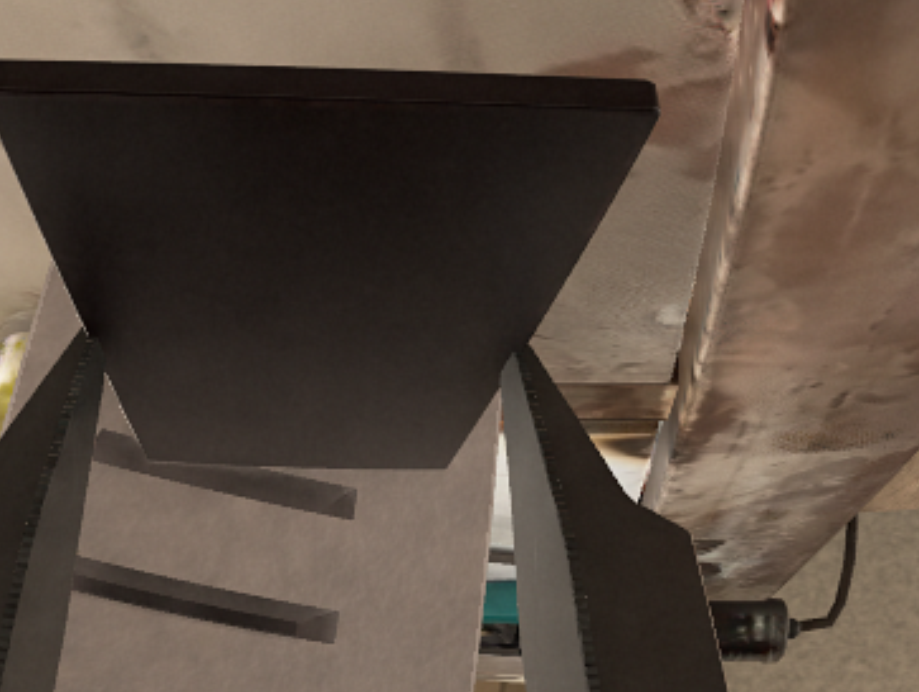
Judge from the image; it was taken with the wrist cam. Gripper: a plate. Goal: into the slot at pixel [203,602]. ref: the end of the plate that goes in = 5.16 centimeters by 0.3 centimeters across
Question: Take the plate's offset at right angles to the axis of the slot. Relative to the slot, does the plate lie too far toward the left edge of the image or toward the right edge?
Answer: It lies too far toward the right edge.

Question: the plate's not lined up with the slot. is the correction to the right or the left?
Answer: to the left

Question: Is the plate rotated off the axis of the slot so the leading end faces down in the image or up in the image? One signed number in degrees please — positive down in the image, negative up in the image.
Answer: +0.6

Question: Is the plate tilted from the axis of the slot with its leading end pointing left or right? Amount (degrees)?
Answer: Right, 15.2°

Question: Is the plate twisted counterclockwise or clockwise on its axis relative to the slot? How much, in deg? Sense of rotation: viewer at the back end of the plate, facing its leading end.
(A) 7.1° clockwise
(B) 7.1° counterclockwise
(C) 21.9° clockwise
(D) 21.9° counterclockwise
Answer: B

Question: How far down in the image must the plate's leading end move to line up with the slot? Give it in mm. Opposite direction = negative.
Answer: +21.6

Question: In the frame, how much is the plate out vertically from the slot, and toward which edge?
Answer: 21.6 mm, toward the top edge

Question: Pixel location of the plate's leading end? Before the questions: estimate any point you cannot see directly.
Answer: (296, 459)

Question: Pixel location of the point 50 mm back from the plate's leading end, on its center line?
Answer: (304, 362)

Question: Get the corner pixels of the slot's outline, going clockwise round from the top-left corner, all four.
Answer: (68, 553), (339, 611), (334, 644), (60, 587)

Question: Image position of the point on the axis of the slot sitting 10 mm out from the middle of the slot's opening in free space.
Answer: (214, 598)

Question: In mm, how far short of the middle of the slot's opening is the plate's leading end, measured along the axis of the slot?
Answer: Unclear from nearly end-on: about 29 to 50 mm. A side view would help.

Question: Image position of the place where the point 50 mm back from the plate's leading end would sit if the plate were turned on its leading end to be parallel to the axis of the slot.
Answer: (407, 368)

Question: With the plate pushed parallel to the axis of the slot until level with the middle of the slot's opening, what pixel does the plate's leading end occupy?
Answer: (246, 500)
